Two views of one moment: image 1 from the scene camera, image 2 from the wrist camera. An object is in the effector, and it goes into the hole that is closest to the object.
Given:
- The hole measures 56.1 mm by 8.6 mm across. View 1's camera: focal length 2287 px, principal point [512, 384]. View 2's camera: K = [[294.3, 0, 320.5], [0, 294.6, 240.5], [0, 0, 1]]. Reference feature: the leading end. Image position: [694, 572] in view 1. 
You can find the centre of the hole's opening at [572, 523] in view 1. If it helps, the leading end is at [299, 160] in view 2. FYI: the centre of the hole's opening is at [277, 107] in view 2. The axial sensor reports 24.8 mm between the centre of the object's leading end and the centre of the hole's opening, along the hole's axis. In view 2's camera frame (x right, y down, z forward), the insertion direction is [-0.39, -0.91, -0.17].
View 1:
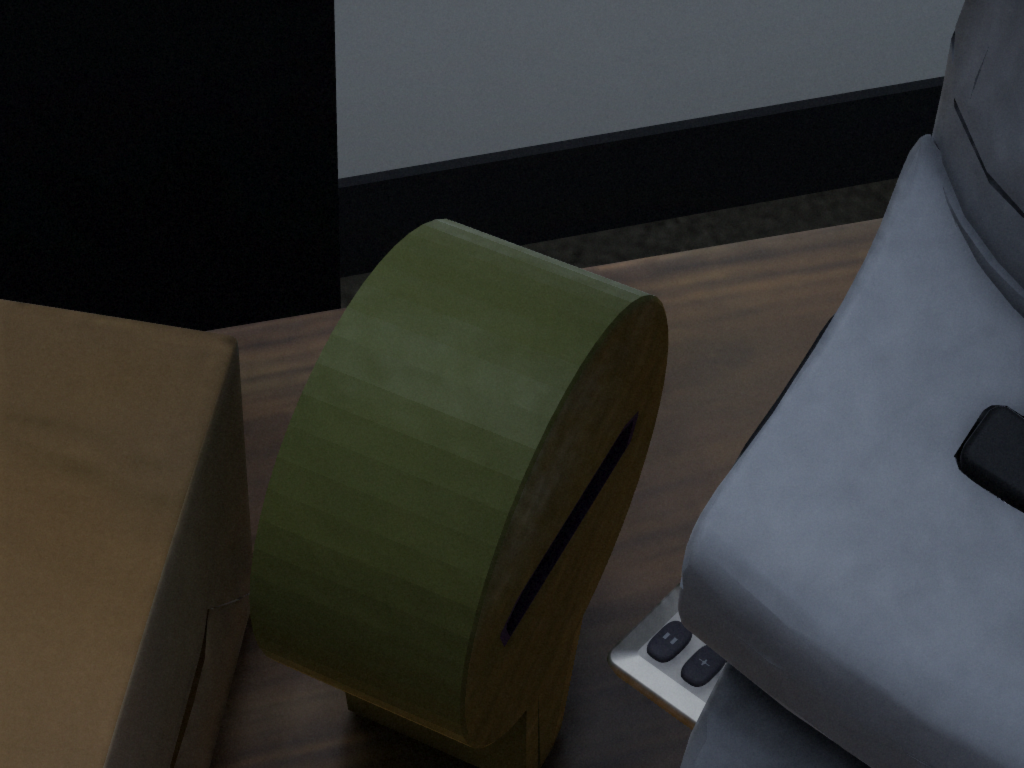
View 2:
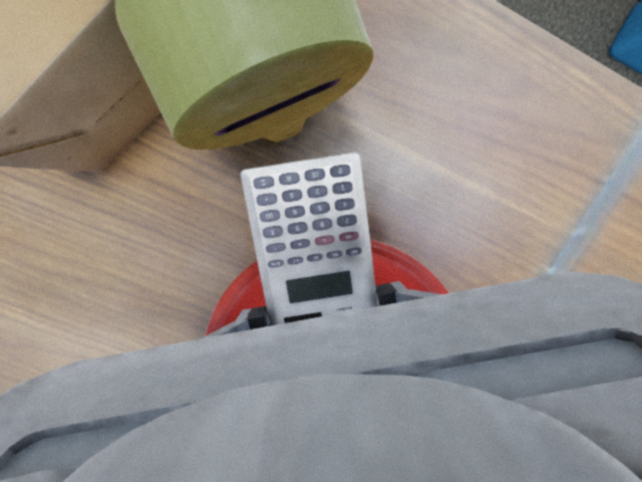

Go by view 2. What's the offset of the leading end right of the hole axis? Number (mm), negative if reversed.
0.1

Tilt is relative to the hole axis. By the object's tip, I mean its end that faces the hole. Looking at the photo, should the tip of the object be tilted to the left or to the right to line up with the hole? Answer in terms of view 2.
To the left.

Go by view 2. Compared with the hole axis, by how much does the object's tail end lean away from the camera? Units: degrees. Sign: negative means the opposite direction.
1

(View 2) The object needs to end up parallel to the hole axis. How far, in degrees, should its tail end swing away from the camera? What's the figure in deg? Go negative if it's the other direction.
-1
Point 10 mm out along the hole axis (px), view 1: [620, 543]
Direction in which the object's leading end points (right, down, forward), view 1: [-0.76, -0.51, 0.40]
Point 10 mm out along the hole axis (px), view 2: [286, 129]
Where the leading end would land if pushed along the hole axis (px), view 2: [277, 107]
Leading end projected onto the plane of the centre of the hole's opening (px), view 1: [572, 523]
